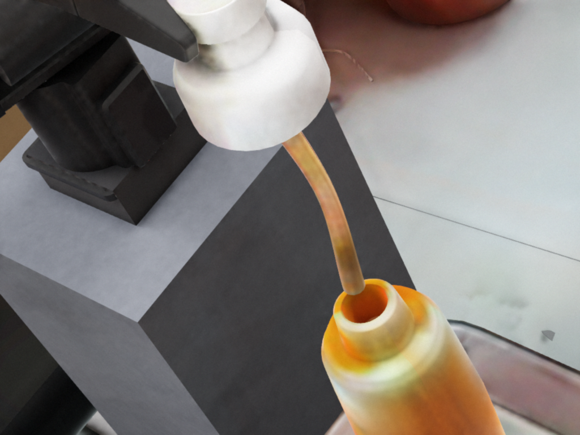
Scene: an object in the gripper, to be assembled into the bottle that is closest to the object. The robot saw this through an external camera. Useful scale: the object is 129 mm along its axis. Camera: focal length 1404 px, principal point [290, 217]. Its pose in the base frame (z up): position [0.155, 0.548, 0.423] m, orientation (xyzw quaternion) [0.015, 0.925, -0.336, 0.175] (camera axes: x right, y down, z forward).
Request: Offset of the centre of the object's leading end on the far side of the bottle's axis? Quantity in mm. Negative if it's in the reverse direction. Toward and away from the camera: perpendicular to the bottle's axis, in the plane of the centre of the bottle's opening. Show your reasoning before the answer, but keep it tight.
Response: Bottom at [354, 287], bottle at [364, 303]
Gap along the axis ≈ 12.0 mm
Pushed straight in, it lands at [366, 310]
Its miss has a component of 6.5 px closer to the camera
Scale that way ≈ 2.51 px/mm
Offset = 6.5 / 2.51 = 2.6 mm
=> -2.6

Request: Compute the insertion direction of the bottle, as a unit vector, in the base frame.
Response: [0.00, 0.00, -1.00]

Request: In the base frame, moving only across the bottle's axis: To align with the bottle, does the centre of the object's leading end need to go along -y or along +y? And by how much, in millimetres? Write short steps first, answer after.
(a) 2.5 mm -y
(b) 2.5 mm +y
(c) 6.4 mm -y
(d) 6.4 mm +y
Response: Move right ≈ 0.3 mm, along [-0.91, -0.42, 0.00]
Move farther from the camera ≈ 2.6 mm, along [0.42, -0.91, 0.00]
y: 0.3 × -0.42 + 2.6 × -0.91 = -2.5 mm
=> a

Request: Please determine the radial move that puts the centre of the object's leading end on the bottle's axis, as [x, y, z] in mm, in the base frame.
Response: [0.8, -2.5, 0.0]

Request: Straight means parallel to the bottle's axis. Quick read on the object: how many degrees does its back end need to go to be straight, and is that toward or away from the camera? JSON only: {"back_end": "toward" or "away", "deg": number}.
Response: {"back_end": "away", "deg": 4}

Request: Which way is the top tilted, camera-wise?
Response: Toward the camera.

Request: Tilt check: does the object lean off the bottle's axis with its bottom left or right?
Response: left

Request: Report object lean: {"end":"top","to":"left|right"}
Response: {"end":"top","to":"right"}

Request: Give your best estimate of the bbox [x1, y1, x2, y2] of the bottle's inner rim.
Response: [341, 284, 387, 323]

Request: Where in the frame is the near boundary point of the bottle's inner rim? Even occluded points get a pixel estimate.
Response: [373, 320]

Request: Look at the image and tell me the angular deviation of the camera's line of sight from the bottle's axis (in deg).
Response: 40

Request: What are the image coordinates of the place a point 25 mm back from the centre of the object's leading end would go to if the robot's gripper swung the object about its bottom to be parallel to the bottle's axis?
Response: [328, 236]
